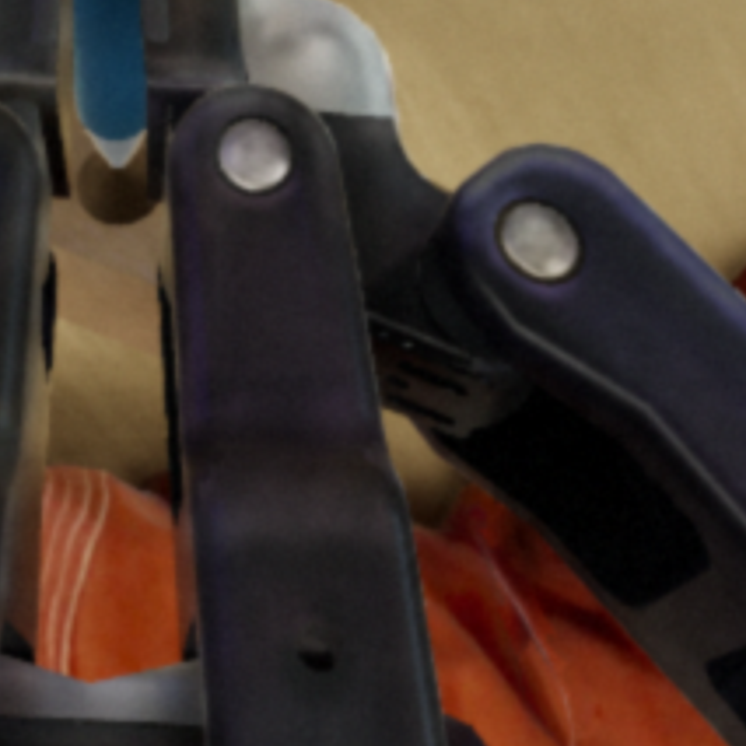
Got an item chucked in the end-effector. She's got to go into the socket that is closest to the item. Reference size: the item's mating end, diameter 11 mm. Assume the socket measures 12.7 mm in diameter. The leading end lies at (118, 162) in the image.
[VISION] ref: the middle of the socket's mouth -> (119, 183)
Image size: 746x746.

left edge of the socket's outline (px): (76, 193)
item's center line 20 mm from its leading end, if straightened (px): (102, 95)
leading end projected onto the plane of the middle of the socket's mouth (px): (122, 184)
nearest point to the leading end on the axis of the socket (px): (114, 162)

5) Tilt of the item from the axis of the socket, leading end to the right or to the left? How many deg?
5.4 degrees left

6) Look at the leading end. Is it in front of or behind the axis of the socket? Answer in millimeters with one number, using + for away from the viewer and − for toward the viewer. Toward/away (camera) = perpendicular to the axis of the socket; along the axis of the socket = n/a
-0.2

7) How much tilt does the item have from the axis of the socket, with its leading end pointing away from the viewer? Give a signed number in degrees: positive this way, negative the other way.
-2.4
